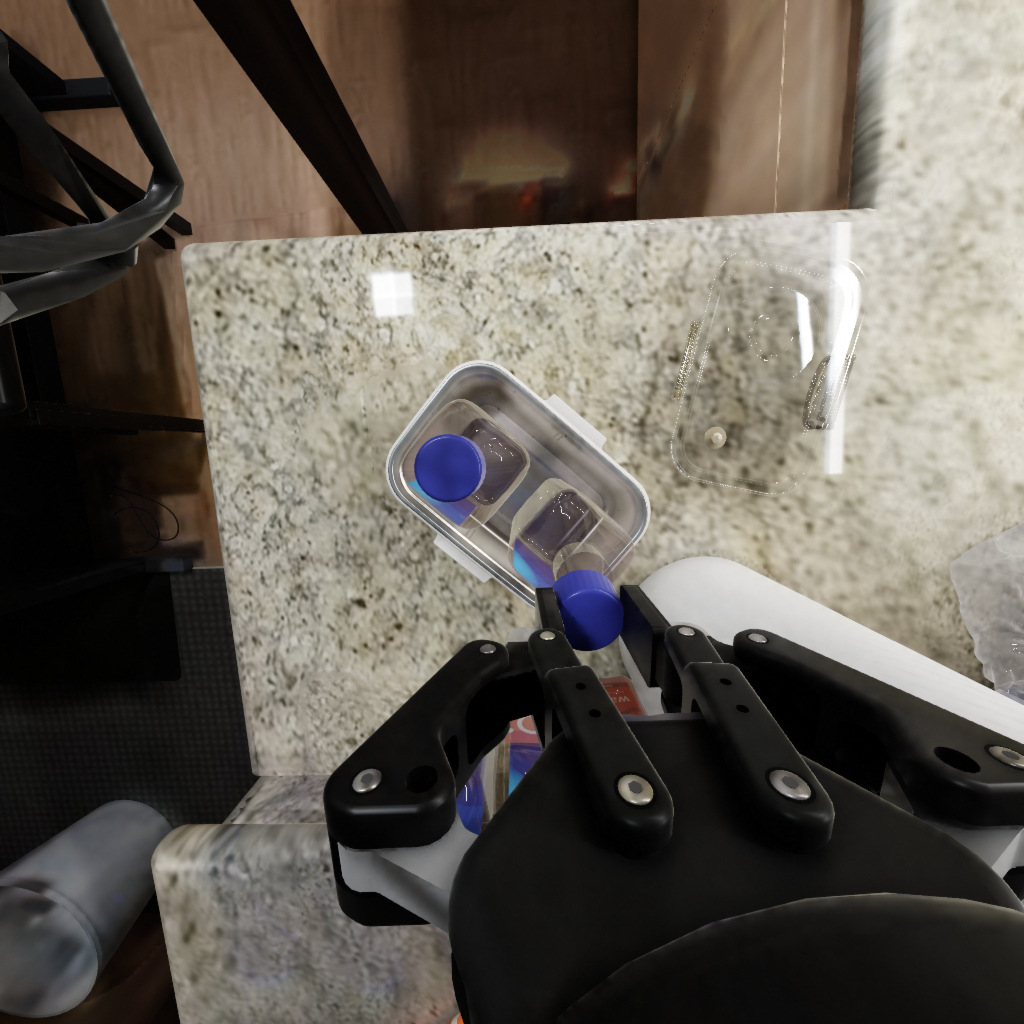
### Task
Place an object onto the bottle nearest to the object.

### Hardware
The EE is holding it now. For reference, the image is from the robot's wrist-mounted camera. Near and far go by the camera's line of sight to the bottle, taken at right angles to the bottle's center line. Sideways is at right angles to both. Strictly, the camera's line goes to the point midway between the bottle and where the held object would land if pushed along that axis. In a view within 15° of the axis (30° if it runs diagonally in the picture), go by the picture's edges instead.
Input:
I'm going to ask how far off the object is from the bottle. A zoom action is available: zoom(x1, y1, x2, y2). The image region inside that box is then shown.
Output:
zoom(510, 520, 660, 670)
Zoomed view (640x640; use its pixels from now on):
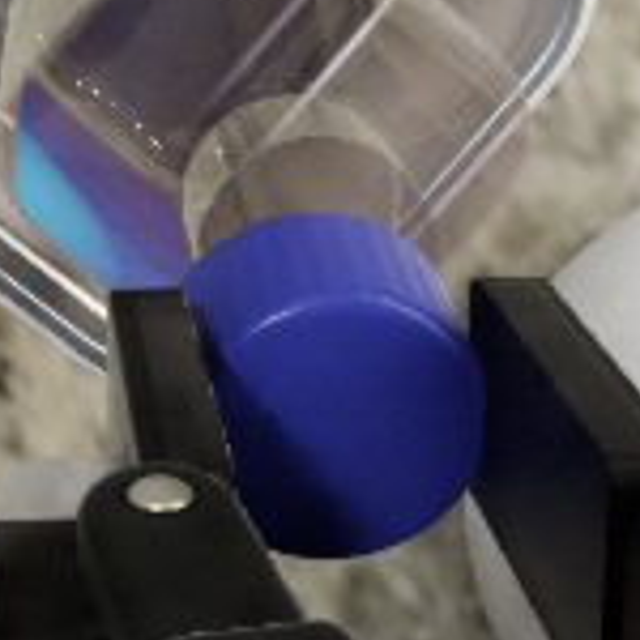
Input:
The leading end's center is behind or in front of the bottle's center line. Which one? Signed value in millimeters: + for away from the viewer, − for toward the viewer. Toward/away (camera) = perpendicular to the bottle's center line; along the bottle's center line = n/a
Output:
7
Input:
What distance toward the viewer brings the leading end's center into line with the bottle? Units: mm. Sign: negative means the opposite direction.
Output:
7
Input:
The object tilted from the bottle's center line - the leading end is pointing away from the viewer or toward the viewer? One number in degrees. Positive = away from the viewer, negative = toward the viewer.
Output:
-10
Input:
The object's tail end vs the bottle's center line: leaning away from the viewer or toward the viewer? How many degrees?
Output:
10° away
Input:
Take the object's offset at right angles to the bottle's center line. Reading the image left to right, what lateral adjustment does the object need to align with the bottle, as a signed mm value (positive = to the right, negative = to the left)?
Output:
+5 mm
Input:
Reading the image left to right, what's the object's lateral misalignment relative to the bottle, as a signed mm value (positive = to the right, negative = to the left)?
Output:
-5 mm
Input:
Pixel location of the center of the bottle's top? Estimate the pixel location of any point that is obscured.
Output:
(317, 253)
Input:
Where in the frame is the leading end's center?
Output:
(307, 344)
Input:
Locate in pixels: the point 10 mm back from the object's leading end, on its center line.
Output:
(325, 397)
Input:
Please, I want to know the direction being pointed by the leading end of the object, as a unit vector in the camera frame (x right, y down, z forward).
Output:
[-0.02, -0.31, 0.95]
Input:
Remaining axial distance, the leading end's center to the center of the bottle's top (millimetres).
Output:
5 mm
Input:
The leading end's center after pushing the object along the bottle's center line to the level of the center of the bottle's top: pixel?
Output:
(300, 329)
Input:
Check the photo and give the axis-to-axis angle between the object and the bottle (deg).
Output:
10
